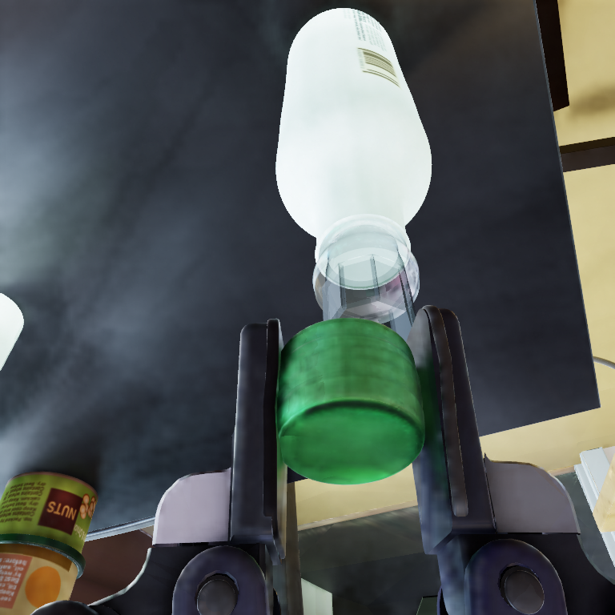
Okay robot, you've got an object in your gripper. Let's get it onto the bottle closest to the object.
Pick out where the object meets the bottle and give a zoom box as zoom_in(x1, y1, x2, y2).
zoom_in(150, 170, 480, 500)
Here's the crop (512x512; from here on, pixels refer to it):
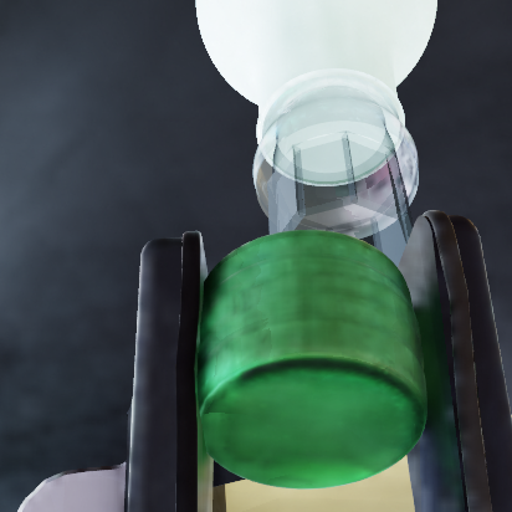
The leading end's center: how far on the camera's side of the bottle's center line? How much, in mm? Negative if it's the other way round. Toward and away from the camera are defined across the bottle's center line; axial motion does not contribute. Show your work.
Leading end at [302, 304], bottle at [344, 251]
Gap along the axis ≈ 16.8 mm
Pushed straight on, it lands at [295, 207]
Its miss has a component of 48.7 px closer to the camera
Scale that way ≈ 5.13 px/mm
Offset = 48.7 / 5.13 = 9.5 mm
Answer: 9.5
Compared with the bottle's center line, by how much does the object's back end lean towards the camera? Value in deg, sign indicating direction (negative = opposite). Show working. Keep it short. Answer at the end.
If it were straight, the object would be seen about 50° from end-on
It's seen about 47° from end-on
Its back end leans 50 - 47 = 3° closer to the camera, so its leading end points farther from the camera
Answer: 3
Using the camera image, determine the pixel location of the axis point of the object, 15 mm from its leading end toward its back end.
[309, 409]
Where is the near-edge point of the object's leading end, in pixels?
[291, 224]
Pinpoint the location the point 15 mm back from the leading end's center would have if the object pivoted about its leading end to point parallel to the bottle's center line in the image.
[309, 412]
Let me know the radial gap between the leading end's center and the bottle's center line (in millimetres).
11.3 mm
